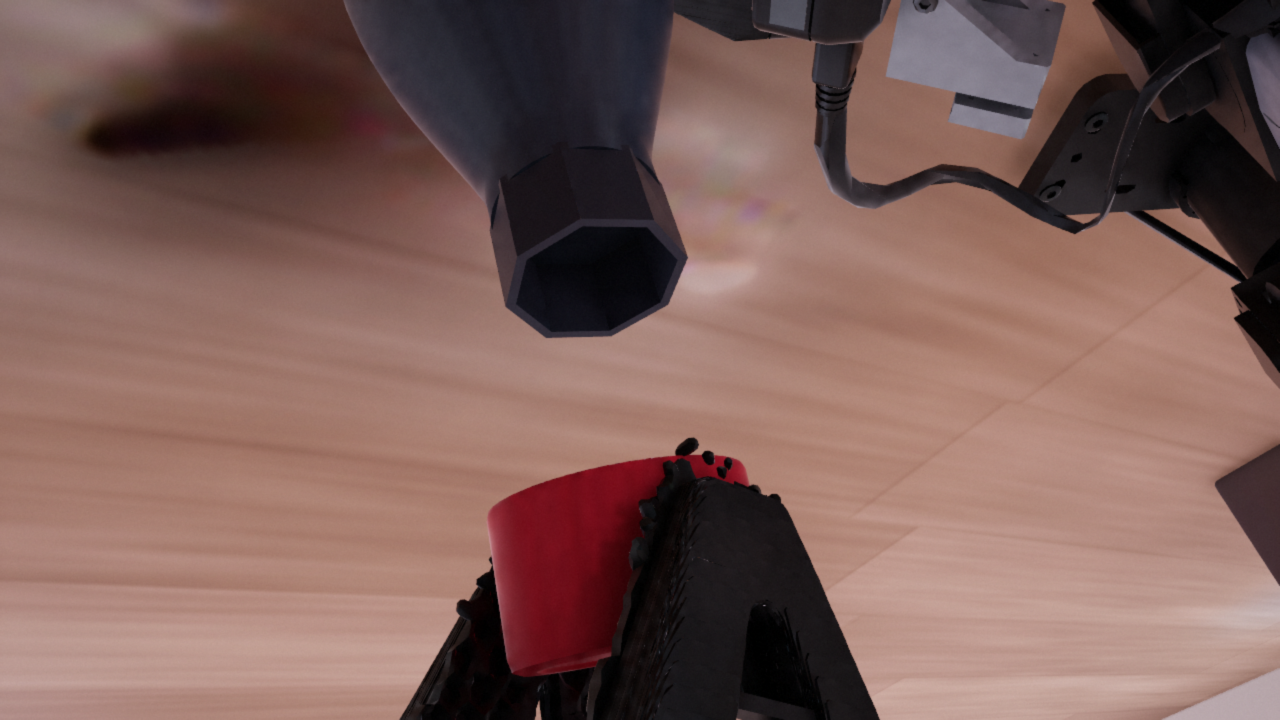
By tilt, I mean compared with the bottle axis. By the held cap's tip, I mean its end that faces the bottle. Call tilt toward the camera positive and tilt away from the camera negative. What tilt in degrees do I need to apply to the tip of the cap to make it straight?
-16.1°
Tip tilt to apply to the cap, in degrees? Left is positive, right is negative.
+3.7°
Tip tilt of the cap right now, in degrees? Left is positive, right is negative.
-3.7°
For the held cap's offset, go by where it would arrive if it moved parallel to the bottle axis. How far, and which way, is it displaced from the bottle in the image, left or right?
4.6 mm left
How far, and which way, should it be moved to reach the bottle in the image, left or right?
4.6 mm right
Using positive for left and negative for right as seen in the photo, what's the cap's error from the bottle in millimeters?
+4.6 mm
